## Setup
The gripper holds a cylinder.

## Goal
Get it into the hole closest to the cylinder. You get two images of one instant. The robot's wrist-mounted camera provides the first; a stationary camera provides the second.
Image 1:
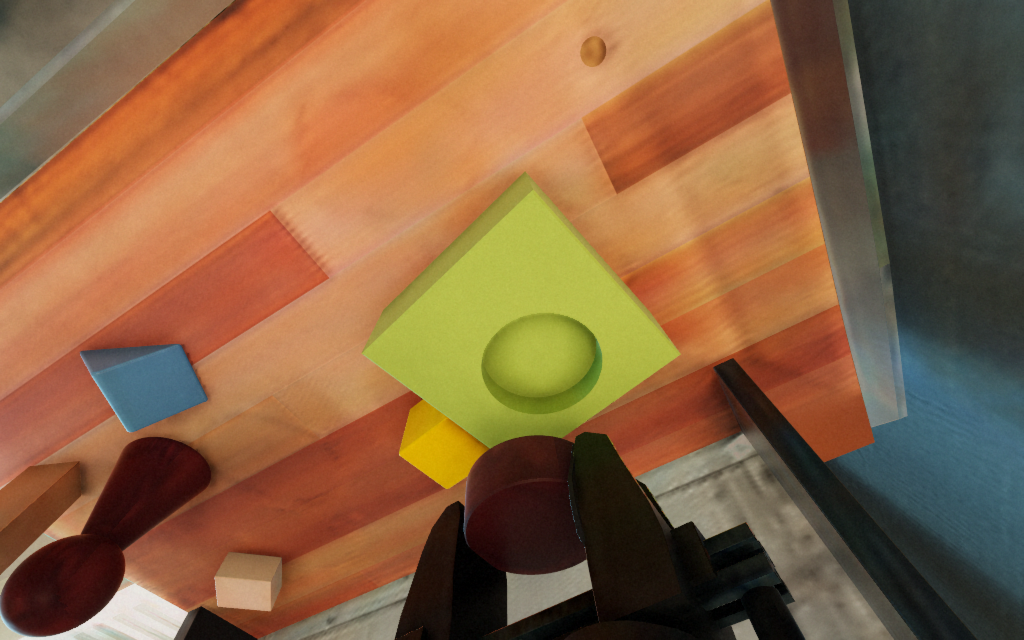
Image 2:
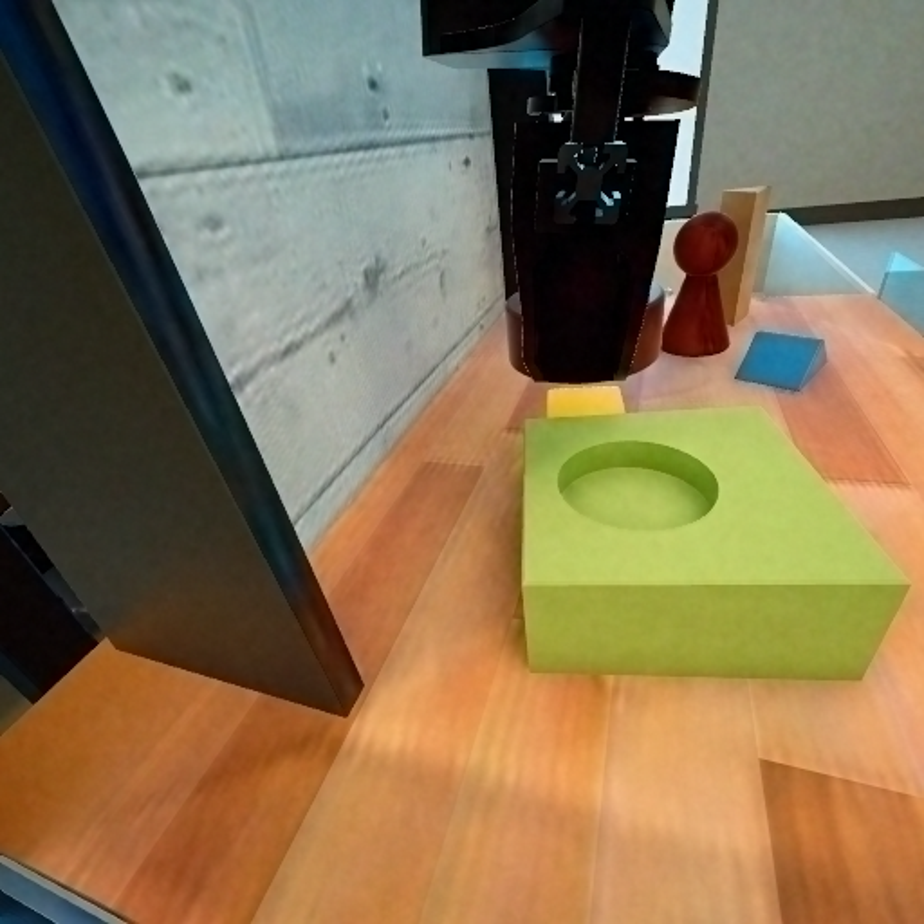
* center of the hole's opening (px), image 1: (542, 367)
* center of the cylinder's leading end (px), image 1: (532, 483)
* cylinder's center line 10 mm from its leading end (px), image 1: (536, 511)
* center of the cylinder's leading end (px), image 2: (582, 354)
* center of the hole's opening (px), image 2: (634, 480)
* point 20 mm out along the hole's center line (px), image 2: (639, 416)
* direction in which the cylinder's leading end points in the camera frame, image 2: [0.14, 0.83, 0.54]
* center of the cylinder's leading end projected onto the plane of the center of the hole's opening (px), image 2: (581, 446)
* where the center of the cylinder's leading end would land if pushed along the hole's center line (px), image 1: (525, 417)

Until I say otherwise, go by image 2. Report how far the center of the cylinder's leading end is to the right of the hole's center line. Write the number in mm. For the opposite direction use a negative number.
-15.2

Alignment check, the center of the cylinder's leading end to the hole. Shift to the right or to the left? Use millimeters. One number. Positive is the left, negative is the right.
-15.2

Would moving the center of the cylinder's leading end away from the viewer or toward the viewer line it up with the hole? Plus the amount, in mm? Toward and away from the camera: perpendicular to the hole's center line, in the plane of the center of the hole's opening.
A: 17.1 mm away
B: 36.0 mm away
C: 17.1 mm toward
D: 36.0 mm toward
C

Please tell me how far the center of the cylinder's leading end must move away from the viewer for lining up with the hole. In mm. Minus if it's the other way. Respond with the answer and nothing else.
-17.1

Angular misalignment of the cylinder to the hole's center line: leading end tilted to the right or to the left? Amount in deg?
1 deg right

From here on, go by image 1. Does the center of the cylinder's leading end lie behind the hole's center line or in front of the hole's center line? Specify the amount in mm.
21.3 mm behind

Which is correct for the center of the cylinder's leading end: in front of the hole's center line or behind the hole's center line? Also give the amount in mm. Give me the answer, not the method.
21.3 mm behind
